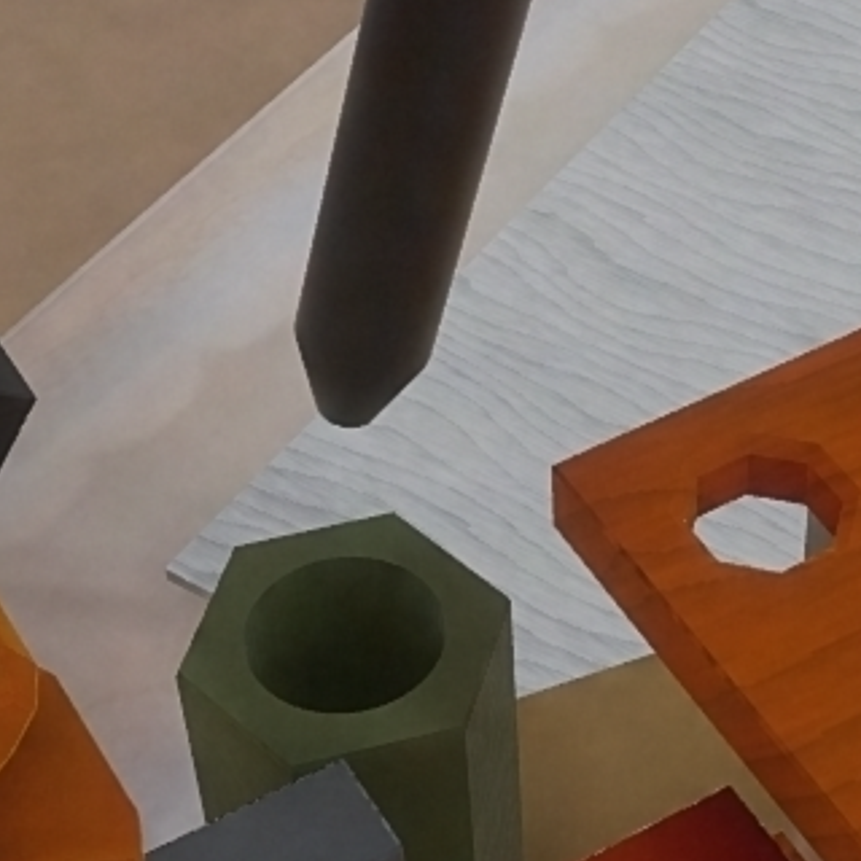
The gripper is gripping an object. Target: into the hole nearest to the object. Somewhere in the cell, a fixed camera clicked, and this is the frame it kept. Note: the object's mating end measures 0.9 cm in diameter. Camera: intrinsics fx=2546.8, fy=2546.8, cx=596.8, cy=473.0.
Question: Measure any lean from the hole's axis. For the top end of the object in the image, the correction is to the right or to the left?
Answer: left

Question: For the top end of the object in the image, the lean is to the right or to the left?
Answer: right

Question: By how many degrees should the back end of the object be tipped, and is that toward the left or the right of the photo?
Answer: 14°, toward the left.

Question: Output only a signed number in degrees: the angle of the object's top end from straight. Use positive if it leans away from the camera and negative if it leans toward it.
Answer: -4

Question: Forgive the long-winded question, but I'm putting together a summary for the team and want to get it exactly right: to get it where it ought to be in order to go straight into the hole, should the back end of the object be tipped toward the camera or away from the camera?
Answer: Away

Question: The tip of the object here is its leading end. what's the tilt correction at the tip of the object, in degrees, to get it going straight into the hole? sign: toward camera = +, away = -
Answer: +4°

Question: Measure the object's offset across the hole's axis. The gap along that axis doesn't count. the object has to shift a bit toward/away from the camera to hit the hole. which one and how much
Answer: toward, 7 mm

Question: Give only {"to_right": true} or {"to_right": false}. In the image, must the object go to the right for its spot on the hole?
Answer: {"to_right": false}

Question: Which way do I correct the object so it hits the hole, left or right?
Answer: left

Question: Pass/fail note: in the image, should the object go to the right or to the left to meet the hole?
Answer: To the left
